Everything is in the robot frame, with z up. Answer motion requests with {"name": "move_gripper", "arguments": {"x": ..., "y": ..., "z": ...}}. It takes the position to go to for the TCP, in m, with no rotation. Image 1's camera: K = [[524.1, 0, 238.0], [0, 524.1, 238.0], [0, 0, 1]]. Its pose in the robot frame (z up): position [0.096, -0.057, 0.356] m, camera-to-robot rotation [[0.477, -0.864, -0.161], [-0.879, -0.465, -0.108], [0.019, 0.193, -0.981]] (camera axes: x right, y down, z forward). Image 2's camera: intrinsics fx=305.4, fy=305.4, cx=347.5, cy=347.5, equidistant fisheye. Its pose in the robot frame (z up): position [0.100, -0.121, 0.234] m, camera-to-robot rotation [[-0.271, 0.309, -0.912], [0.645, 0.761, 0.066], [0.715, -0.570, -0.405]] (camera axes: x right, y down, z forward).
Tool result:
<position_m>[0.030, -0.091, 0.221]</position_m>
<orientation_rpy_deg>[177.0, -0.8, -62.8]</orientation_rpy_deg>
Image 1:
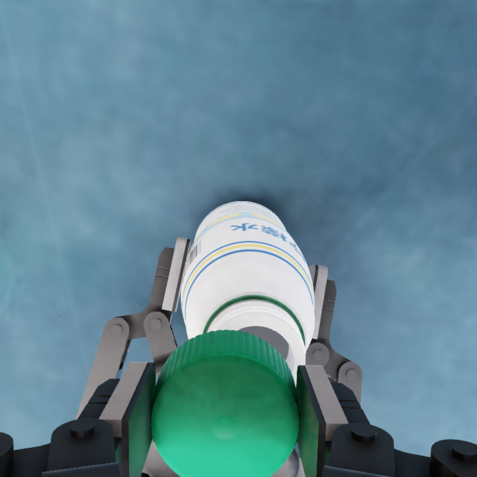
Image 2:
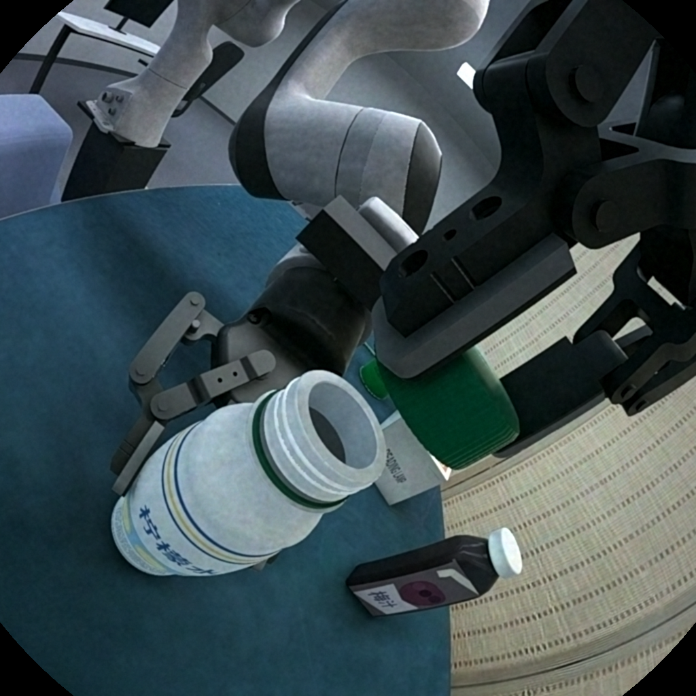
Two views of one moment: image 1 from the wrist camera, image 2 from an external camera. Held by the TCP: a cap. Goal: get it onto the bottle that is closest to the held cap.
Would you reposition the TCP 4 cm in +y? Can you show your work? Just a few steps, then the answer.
Now at [0.030, -0.091, 0.221]
Move by [0.000, 0.040, 0.000]
x: 0.030 + 0.000 = 0.030
y: -0.091 + 0.040 = -0.051
z: 0.221 + 0.000 = 0.221
Answer: {"name": "move_gripper", "arguments": {"x": 0.030, "y": -0.051, "z": 0.221}}
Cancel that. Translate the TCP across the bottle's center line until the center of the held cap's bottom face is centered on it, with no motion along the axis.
{"name": "move_gripper", "arguments": {"x": 0.036, "y": -0.099, "z": 0.221}}
